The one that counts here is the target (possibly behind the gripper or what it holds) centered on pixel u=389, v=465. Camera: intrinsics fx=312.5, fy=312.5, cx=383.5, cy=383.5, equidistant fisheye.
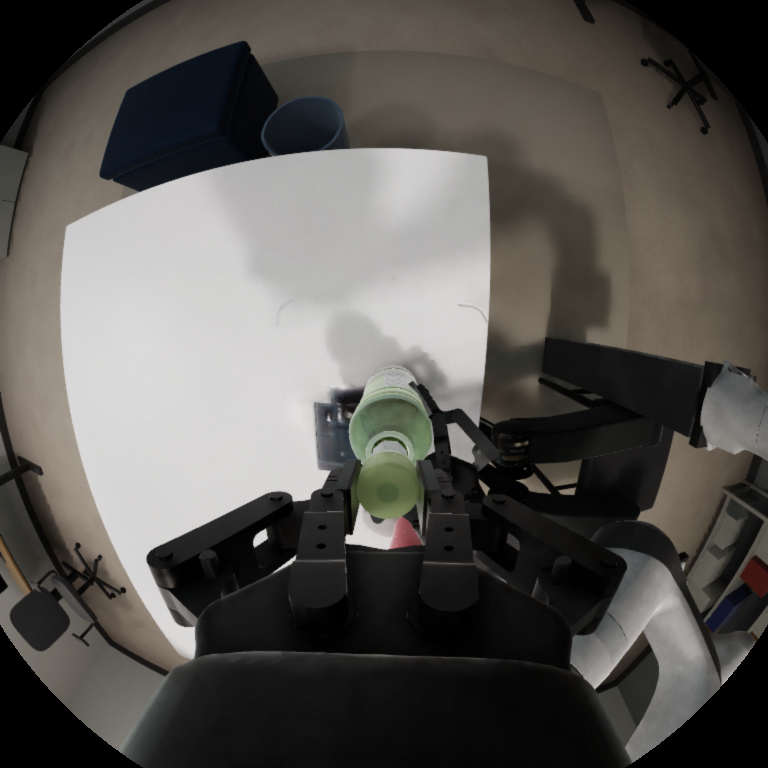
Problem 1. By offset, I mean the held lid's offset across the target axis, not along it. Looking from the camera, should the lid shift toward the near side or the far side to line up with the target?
Far side
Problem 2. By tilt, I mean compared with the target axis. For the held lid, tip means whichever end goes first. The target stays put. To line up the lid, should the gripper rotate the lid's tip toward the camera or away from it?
Rotate the tip 7.7° toward the camera.
